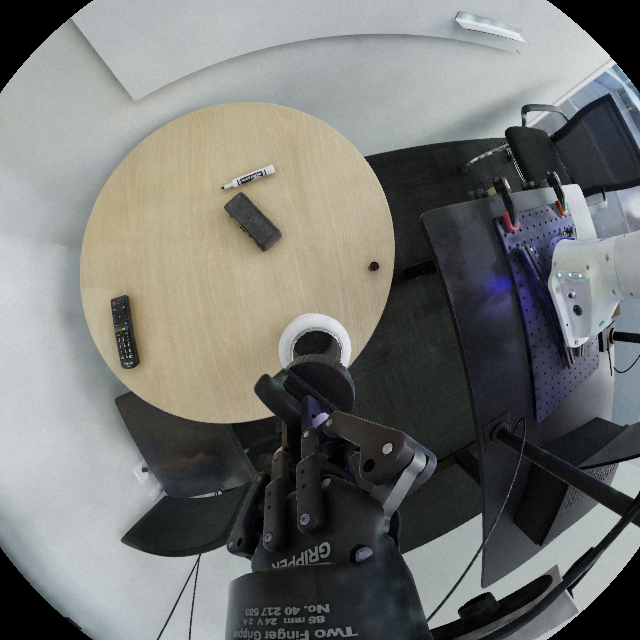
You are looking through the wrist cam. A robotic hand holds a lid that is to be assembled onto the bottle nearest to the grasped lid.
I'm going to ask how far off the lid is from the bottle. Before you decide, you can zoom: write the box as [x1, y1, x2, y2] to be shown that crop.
[250, 280, 390, 420]
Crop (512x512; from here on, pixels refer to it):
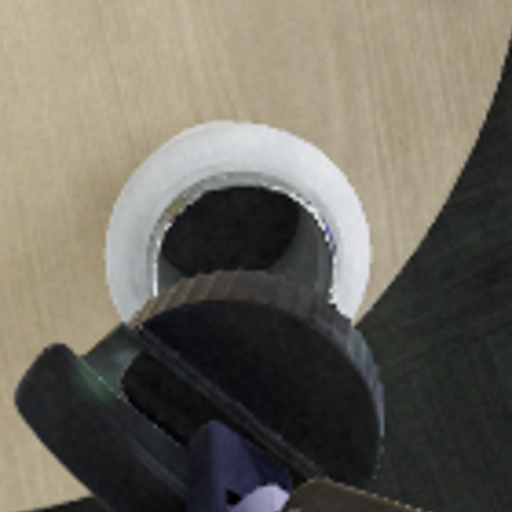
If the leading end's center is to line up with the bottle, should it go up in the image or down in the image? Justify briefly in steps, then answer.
Leading end at (243, 399), bottle at (244, 273)
Gap along the axis ≈ 59.7 mm
Pushed straight on, it lands at (233, 345)
Its miss has a component of 71.6 px down in the image
Scale that way ≈ 3.21 px/mm
Offset = 71.6 / 3.21 = 22.3 mm
Final answer: up
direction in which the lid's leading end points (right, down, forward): [0.10, -0.19, 0.98]
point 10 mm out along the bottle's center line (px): (245, 278)
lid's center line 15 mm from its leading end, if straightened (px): (246, 416)
